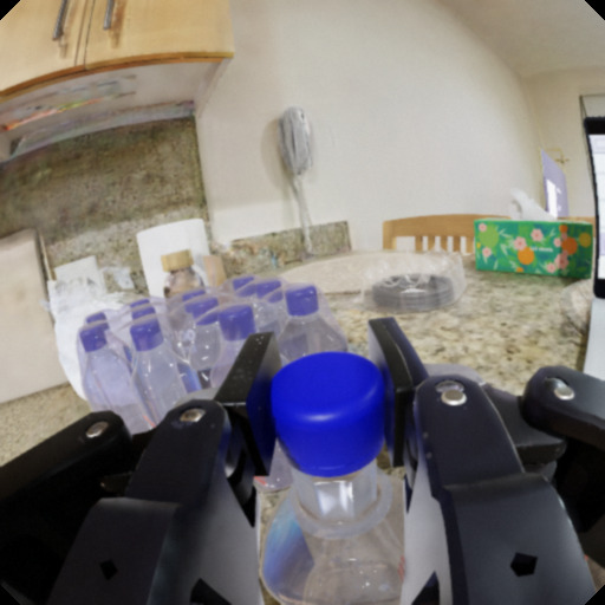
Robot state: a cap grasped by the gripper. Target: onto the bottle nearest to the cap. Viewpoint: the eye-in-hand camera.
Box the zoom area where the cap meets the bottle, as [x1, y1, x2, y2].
[240, 300, 460, 520]
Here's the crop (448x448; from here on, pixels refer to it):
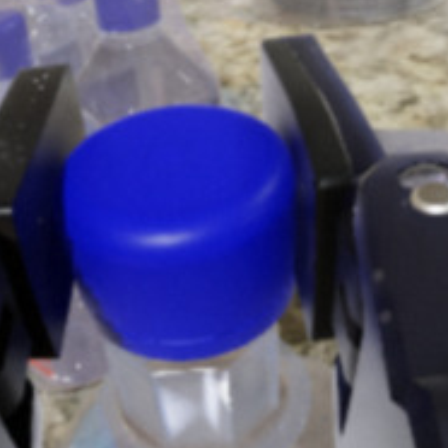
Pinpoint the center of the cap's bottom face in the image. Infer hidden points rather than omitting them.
(189, 276)
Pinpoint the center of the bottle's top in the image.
(190, 315)
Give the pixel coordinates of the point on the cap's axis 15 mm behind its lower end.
(175, 192)
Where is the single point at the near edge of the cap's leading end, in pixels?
(201, 361)
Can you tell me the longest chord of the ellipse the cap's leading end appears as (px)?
216
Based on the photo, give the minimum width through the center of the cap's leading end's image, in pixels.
153
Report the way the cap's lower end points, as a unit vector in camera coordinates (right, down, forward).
[0.17, 0.93, 0.33]
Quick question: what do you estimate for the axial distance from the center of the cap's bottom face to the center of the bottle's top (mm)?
2.8
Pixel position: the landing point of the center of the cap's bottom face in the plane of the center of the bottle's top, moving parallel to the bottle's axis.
(190, 290)
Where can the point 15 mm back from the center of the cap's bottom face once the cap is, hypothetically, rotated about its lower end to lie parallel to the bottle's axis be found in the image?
(176, 188)
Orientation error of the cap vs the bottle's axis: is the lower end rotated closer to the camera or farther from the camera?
Farther
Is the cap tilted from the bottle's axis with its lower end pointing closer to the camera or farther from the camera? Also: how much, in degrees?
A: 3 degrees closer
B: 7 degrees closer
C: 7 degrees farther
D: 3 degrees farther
D
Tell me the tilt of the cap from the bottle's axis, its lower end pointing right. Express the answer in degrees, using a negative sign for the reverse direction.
1
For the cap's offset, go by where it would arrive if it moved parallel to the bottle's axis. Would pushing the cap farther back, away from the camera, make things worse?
Yes
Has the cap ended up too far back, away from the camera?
Yes
